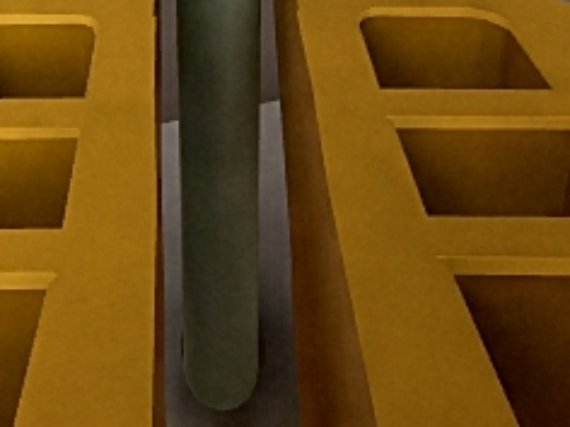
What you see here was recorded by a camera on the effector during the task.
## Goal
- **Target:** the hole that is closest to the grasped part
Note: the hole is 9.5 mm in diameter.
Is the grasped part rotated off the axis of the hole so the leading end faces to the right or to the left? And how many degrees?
Left, 1 degree
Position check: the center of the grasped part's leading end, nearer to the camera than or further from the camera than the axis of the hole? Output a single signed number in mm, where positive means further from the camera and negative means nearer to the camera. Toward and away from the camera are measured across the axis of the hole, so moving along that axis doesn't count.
-3.7
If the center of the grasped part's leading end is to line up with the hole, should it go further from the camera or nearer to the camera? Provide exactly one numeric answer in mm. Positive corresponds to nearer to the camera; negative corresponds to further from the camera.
-3.7
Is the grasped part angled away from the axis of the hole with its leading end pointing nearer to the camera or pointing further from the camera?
Nearer
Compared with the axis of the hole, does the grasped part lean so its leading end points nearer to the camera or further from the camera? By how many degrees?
Nearer, 5 degrees
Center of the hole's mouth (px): (223, 344)
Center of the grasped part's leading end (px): (220, 365)
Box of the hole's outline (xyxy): [180, 294, 266, 398]
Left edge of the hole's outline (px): (180, 343)
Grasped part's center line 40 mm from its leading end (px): (218, 65)
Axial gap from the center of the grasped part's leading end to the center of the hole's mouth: 3.4 mm
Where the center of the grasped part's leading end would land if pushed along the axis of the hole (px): (221, 385)
